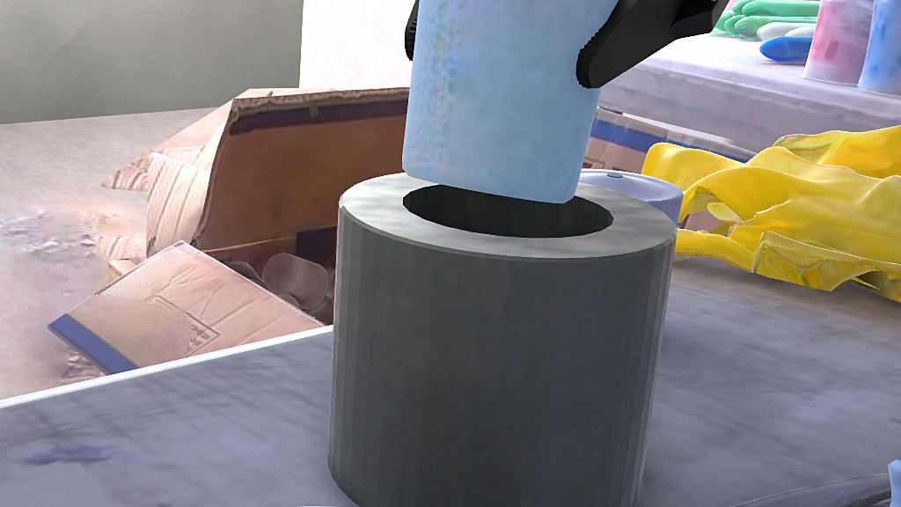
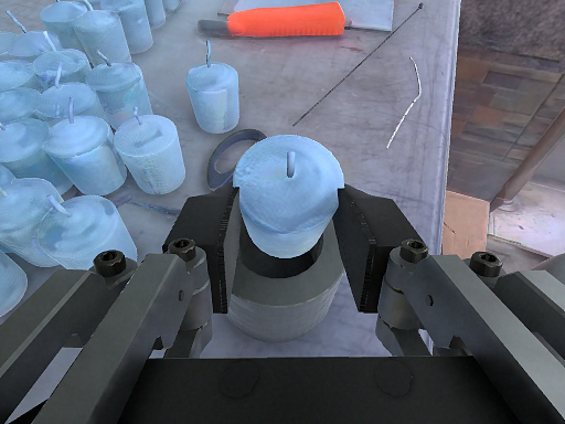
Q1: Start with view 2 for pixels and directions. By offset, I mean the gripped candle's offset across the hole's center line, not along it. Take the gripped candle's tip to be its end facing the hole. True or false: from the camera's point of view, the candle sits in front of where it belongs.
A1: False
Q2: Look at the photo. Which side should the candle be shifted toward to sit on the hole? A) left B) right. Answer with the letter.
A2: A
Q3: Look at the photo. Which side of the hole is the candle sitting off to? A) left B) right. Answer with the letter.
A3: B
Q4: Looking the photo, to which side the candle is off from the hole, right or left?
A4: Right
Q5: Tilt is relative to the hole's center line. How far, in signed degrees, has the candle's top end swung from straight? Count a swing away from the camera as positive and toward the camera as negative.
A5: -12°
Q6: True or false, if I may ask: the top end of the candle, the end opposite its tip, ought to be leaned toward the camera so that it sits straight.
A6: False
